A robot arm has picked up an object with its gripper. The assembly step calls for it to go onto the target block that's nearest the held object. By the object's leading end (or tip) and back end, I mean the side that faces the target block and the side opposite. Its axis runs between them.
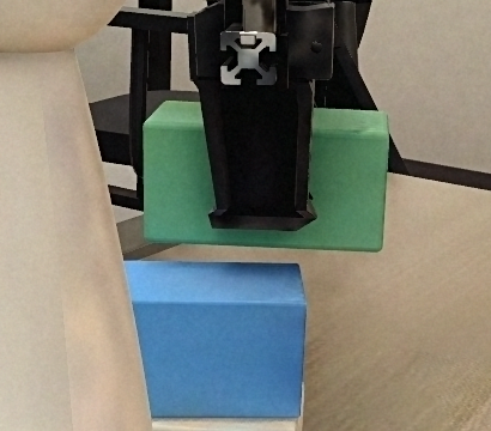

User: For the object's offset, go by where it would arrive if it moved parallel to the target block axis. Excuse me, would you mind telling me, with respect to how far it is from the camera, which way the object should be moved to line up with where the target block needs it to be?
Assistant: Nearer the camera
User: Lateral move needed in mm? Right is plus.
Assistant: -21.2 mm
